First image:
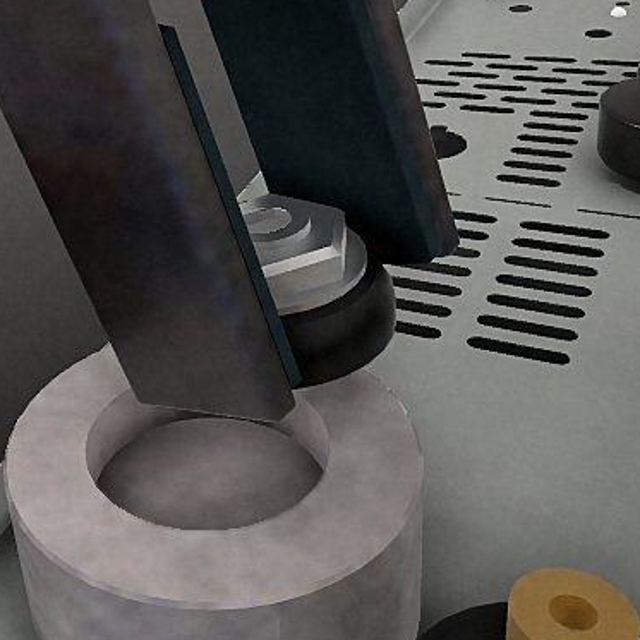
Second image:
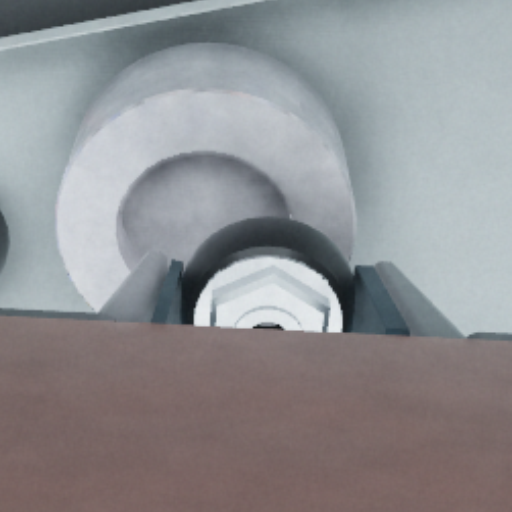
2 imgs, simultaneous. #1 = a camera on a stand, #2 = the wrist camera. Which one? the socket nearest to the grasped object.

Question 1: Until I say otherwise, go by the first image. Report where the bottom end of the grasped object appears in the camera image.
(275, 321)
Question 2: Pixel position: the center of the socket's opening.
(204, 441)
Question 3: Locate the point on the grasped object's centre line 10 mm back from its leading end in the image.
(267, 254)
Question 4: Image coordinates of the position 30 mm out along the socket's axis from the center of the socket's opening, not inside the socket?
(186, 247)
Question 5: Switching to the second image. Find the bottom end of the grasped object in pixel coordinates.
(267, 296)
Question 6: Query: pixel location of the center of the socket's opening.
(203, 232)
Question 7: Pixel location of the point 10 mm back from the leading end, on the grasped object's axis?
(267, 325)
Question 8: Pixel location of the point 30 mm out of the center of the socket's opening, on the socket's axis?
(198, 322)
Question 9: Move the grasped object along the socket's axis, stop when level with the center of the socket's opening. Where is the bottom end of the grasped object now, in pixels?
(265, 255)
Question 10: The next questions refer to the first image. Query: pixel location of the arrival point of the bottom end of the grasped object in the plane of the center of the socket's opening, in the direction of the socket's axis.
(280, 408)
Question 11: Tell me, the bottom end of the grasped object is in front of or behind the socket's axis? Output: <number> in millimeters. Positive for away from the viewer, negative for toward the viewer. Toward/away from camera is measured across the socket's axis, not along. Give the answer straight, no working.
6.4
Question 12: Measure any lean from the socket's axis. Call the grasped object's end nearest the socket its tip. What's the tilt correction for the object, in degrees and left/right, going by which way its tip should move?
3° left
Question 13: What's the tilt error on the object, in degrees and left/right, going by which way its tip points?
3° right
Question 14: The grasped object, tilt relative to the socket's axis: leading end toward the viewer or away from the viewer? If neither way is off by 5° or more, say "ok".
ok
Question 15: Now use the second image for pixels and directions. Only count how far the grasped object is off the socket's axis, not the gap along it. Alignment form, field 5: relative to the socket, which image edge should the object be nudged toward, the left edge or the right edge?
Left edge
